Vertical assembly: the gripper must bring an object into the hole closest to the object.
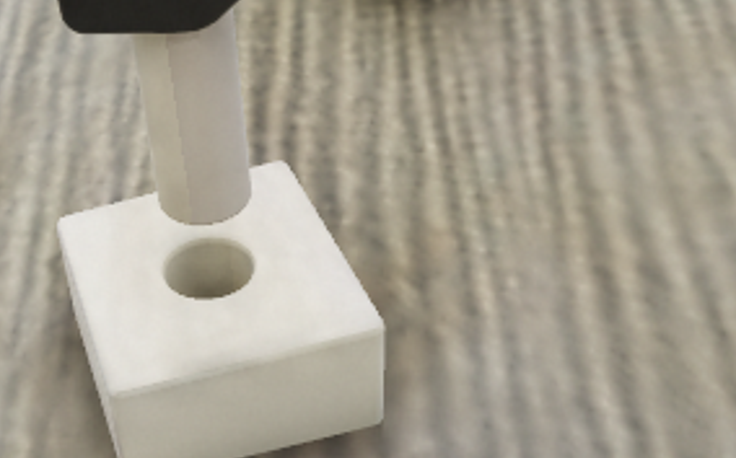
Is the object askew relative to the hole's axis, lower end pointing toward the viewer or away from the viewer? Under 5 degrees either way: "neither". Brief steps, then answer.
If it were straight, the object would be seen about 51° from end-on
It's seen about 52° from end-on
Its top leans 52 - 51 = 1° away from the viewer, so its lower end points toward the viewer
=> neither

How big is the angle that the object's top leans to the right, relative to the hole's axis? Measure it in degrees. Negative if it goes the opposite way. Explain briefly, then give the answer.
Lower end at (205, 199)
10 mm back along its center line: (194, 113)
If it were straight, that would be at (196, 114)
The difference has a component of 1.4 px to the left
At about 11.25 px/mm, that's 1.4 / 11.25 = 0.1 mm
Its top leans asin(0.1 / 10) = 1° that way, so its lower end points to the right
=> -1

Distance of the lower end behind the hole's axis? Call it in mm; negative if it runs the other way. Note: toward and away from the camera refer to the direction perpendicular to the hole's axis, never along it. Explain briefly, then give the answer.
Lower end at (205, 199), hole at (208, 265)
Gap along the axis ≈ 16.4 mm
Pushed straight in, it lands at (217, 321)
Its miss has a component of 56.1 px toward the viewer
Scale that way ≈ 6.38 px/mm
Offset = 56.1 / 6.38 = 8.8 mm
=> -8.8
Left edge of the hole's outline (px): (162, 270)
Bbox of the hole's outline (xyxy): [163, 236, 253, 296]
